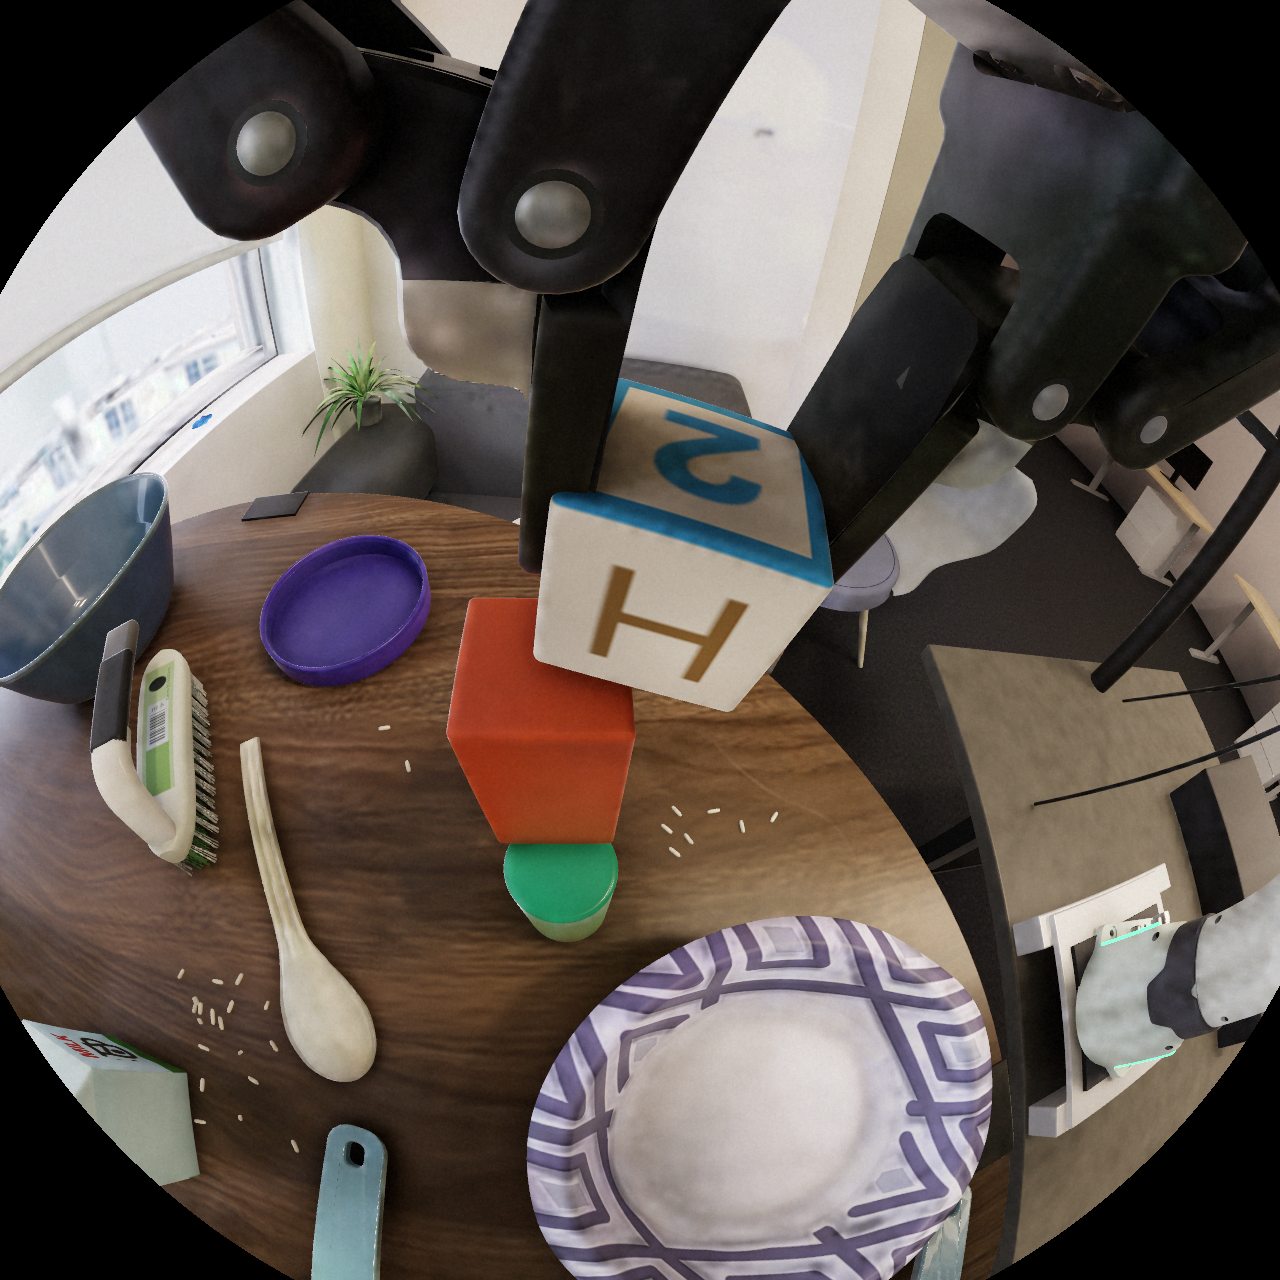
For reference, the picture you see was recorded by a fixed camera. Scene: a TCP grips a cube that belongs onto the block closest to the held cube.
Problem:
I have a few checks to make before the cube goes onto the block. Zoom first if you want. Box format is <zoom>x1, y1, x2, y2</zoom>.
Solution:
<zoom>200, 230, 850, 880</zoom>
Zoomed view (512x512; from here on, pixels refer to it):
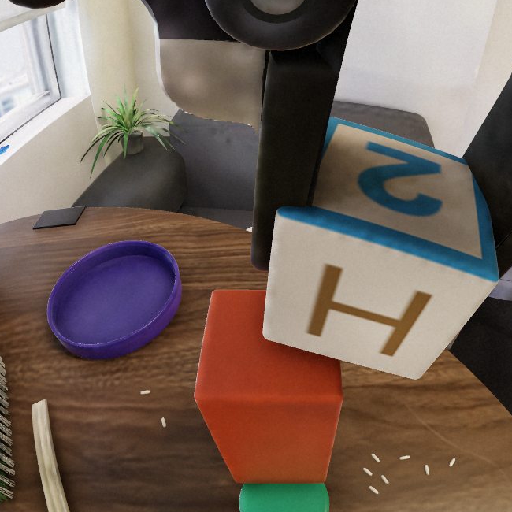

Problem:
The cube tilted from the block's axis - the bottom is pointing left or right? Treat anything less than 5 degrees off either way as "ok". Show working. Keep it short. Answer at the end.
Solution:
Bottom at (354, 299)
30 mm back along its center line: (401, 182)
If it were straight, that would be at (377, 169)
The difference has a component of 23.1 px right
At about 6.46 px/mm, that's 23.1 / 6.46 = 3.6 mm
Its top leans asin(3.6 / 30) = 7° that way, so its bottom points left
Answer: Left

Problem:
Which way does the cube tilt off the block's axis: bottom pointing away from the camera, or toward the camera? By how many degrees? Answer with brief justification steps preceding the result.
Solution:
Bottom at (354, 299)
30 mm back along its center line: (401, 182)
If it were straight, that would be at (377, 169)
The difference has a component of 8.1 px toward the camera
At about 3.22 px/mm, that's 8.1 / 3.22 = 2.5 mm
Its top leans asin(2.5 / 30) = 5° that way, so its bottom points away from the camera
Answer: 5 degrees away

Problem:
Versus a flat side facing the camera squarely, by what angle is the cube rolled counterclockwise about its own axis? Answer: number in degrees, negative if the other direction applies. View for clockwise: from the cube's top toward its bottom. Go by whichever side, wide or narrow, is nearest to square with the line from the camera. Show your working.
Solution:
Across its bottom, its midline runs from (282, 279) to (423, 319)
Square to the camera, that would run from (285, 272) to (422, 327)
So it's rolled about 8° counterclockwise
Answer: 8

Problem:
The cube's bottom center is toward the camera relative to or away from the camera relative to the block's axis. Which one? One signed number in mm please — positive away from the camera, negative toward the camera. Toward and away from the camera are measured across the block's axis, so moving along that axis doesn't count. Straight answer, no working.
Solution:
5.0

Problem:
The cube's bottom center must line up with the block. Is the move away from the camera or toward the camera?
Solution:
Toward

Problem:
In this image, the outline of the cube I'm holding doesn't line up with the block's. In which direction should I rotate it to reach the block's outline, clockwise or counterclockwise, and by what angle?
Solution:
Counterclockwise, 13°.

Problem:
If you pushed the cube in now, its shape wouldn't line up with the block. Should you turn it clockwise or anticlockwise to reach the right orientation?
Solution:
Turn it anticlockwise.

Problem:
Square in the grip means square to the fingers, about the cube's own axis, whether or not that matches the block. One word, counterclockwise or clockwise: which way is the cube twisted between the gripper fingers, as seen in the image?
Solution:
clockwise

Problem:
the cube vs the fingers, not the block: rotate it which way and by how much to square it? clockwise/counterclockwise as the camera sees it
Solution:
counterclockwise, 13°
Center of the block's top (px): (269, 338)
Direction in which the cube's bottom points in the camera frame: [-0.22, 0.55, 0.80]
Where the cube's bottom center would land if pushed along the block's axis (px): (349, 324)
